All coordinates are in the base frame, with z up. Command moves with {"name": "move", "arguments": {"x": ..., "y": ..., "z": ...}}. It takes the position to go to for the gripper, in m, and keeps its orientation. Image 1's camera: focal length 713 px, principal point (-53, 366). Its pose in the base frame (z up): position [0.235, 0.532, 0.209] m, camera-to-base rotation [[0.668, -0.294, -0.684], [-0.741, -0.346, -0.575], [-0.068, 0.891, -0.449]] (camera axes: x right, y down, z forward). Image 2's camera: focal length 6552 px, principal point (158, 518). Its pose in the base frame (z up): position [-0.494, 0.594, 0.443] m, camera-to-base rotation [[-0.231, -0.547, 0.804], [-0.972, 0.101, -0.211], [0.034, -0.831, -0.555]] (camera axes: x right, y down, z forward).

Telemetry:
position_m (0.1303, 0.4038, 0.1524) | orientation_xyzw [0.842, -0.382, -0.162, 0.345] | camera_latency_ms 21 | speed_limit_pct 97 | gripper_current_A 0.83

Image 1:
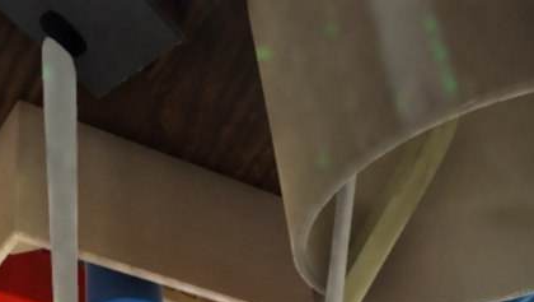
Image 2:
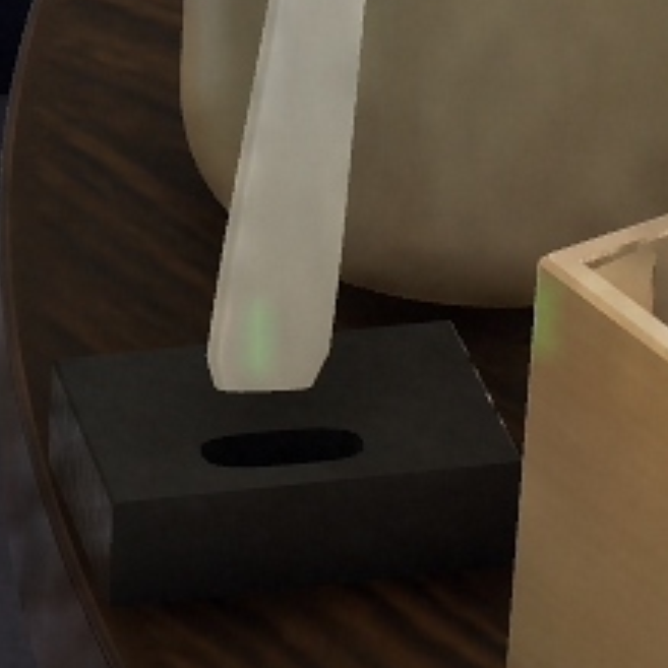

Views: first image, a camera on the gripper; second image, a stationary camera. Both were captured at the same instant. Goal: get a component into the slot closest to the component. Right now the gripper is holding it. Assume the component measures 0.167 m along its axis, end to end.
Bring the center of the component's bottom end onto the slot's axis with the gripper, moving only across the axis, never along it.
{"name": "move", "arguments": {"x": 0.1301, "y": 0.4012, "z": 0.1524}}
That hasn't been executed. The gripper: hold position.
{"name": "move", "arguments": {"x": 0.1303, "y": 0.4038, "z": 0.1524}}
